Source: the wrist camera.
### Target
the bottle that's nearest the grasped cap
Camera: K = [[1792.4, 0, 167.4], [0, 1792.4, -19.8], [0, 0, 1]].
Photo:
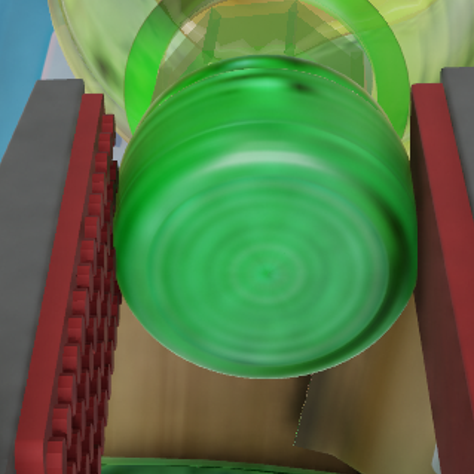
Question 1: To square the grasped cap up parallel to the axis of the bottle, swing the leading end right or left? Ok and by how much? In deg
5° right

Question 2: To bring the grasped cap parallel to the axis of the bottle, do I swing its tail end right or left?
Left

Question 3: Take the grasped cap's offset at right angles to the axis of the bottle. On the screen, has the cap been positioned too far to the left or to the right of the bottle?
It has been positioned too far to the right.

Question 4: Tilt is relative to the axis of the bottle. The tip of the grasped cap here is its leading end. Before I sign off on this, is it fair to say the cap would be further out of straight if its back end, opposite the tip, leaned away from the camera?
Yes

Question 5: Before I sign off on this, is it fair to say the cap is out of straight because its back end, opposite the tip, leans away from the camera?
Yes

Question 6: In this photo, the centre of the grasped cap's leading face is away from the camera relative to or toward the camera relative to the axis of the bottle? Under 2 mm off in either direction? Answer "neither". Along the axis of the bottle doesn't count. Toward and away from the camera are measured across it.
neither

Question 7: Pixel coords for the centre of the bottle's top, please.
[259, 148]

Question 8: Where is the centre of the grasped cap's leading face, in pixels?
[264, 168]

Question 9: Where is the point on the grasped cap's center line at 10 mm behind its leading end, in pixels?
[265, 227]

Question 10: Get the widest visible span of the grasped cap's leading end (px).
273

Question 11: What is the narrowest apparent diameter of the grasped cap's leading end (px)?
223

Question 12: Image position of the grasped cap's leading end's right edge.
[400, 178]

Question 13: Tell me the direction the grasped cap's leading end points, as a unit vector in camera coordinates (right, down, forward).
[0.03, -0.49, 0.87]

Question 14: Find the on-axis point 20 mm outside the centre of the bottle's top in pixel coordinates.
[249, 235]

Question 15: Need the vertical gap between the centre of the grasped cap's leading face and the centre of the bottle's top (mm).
4.7

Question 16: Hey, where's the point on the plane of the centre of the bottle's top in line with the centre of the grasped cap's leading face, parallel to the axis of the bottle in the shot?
[266, 149]

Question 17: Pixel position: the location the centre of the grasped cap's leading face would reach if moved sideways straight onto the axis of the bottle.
[257, 167]

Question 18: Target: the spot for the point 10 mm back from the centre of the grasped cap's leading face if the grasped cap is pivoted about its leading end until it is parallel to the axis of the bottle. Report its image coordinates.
[259, 212]
